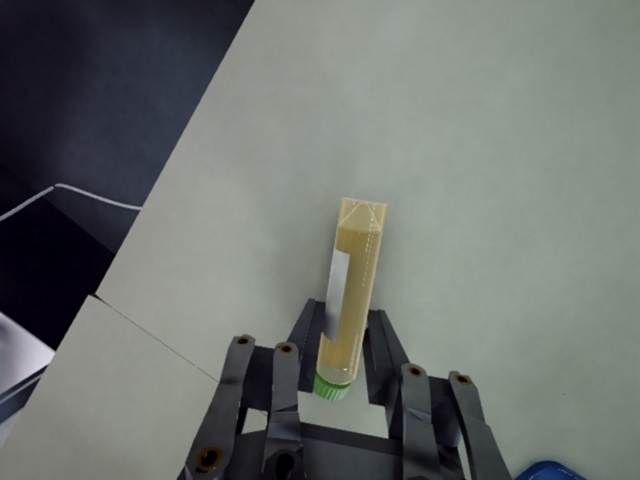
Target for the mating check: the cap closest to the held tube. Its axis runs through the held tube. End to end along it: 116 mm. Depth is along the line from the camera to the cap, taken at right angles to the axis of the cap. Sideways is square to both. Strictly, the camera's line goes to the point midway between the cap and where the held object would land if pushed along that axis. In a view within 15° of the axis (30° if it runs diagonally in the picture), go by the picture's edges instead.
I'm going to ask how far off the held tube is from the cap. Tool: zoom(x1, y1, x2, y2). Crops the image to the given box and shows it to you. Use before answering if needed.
zoom(240, 200, 470, 430)
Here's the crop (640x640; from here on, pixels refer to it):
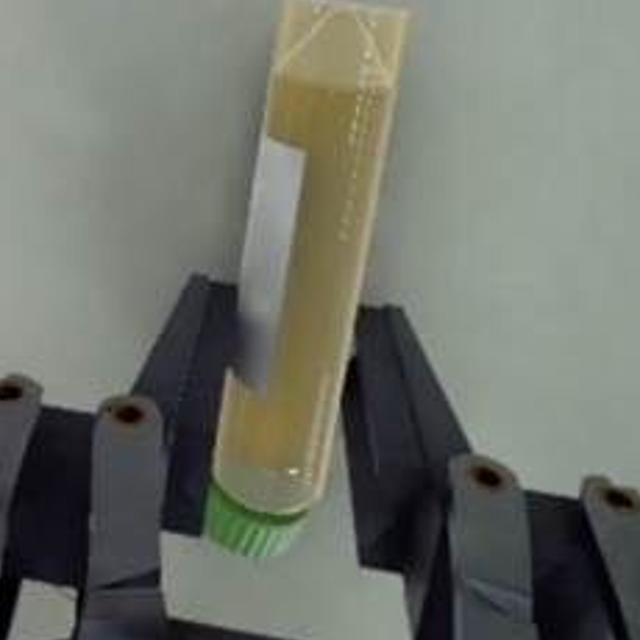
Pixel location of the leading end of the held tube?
[267, 473]
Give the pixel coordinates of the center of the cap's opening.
[252, 470]
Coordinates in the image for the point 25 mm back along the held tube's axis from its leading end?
[282, 382]
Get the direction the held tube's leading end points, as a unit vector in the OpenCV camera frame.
[-0.13, 0.97, 0.21]
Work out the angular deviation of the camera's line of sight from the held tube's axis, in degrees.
52
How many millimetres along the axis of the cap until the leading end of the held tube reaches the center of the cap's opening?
10.2 mm
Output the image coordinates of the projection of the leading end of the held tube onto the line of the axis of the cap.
[267, 440]
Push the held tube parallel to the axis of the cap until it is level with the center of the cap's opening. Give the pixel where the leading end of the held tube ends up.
[252, 504]
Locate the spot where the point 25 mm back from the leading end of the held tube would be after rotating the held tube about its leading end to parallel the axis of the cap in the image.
[306, 391]
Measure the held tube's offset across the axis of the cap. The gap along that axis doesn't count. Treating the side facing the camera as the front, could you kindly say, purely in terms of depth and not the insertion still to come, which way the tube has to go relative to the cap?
Toward the back
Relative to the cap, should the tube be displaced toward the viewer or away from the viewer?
Away from the viewer
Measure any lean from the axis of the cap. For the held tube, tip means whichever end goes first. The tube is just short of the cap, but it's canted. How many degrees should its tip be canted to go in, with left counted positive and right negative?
+14°
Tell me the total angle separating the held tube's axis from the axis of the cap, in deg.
14
